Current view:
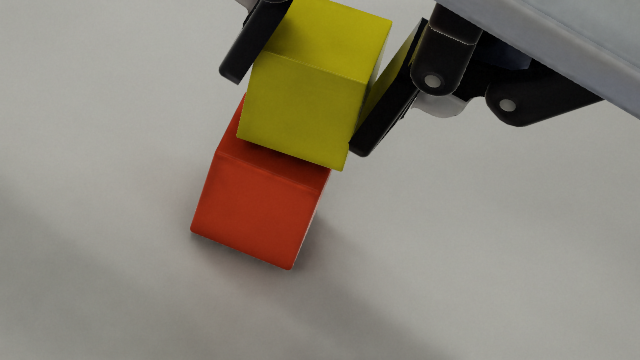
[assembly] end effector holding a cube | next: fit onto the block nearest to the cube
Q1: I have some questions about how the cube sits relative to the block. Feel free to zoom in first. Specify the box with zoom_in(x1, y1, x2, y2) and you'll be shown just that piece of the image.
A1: zoom_in(150, 0, 440, 290)
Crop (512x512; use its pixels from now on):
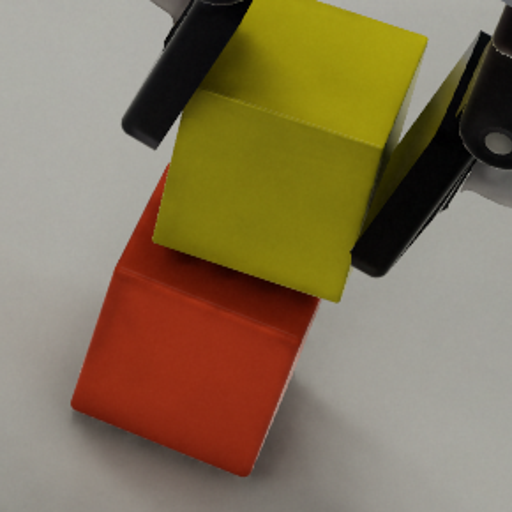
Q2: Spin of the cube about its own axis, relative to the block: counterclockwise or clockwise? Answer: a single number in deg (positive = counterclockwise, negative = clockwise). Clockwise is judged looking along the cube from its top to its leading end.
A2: +0.5
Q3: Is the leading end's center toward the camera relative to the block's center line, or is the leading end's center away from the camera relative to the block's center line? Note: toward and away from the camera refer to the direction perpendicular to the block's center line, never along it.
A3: away
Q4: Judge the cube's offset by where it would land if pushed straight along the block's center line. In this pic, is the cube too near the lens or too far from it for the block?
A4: Too far
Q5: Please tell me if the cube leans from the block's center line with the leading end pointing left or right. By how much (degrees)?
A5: right, 3.4 degrees
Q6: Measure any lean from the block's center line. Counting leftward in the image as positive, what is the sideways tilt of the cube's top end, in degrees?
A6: 3.4°
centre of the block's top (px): (234, 246)
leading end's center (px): (270, 216)
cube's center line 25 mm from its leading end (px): (304, 85)
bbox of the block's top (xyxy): [112, 155, 350, 341]
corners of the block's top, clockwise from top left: (170, 155), (350, 225), (301, 341), (112, 267)
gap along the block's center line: 4 mm
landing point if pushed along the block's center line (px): (264, 233)
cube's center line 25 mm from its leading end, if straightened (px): (314, 89)
